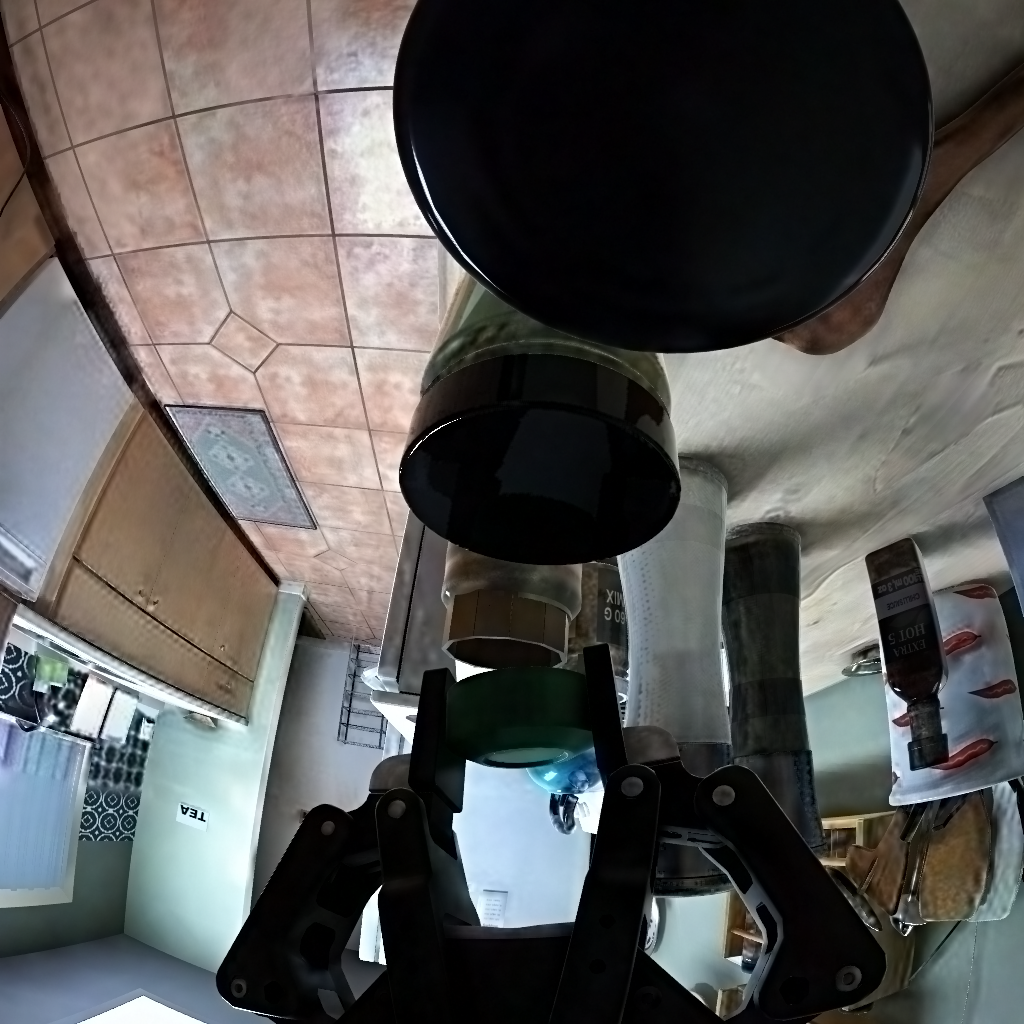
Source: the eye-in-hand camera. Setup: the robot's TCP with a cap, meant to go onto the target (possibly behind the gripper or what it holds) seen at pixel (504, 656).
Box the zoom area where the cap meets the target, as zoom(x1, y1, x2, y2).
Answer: zoom(370, 480, 700, 810)
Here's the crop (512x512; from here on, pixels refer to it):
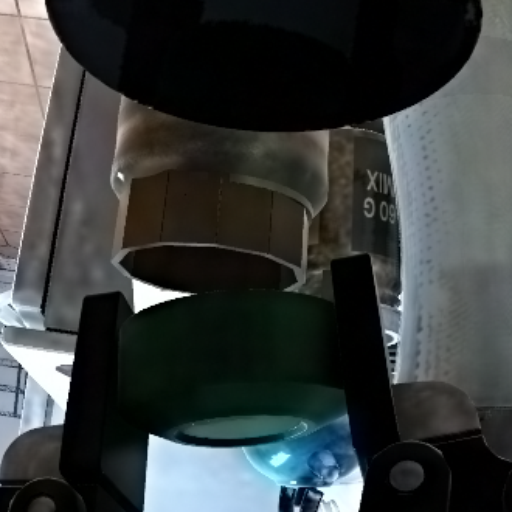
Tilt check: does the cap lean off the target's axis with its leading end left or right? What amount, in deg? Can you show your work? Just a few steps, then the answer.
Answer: Leading end at [234, 332]
10 mm back along its center line: [237, 385]
If it were straight, that would be at [229, 387]
The difference has a component of 7.8 px right
At about 5.8 px/mm, that's 7.8 / 5.8 = 1.3 mm
Its rear end leans asin(1.3 / 10) = 7° that way, so its leading end points left
Answer: Left, 7°
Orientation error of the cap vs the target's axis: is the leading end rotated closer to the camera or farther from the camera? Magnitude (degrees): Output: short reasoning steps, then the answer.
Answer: If it were straight, the cap would be seen about 78° from end-on
It's seen about 70° from end-on
Its rear end leans 78 - 70 = 8° closer to the camera, so its leading end points farther from the camera
Answer: Farther, 8°
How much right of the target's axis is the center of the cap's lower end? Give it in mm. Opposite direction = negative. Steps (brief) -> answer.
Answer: Leading end at [234, 332], target at [208, 273]
Gap along the axis ≈ 10.2 mm
Pushed straight on, it lands at [239, 278]
Its miss has a component of 31.1 px right
Scale that way ≈ 5.54 px/mm
Offset = 31.1 / 5.54 = 5.6 mm
Answer: 5.6
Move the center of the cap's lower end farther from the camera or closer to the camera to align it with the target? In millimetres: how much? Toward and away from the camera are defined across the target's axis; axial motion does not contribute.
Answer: Closer, 1.3 mm
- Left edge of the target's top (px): [111, 263]
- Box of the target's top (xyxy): [113, 242, 304, 298]
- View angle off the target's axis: 74°
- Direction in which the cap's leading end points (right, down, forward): [-0.05, -0.77, 0.64]
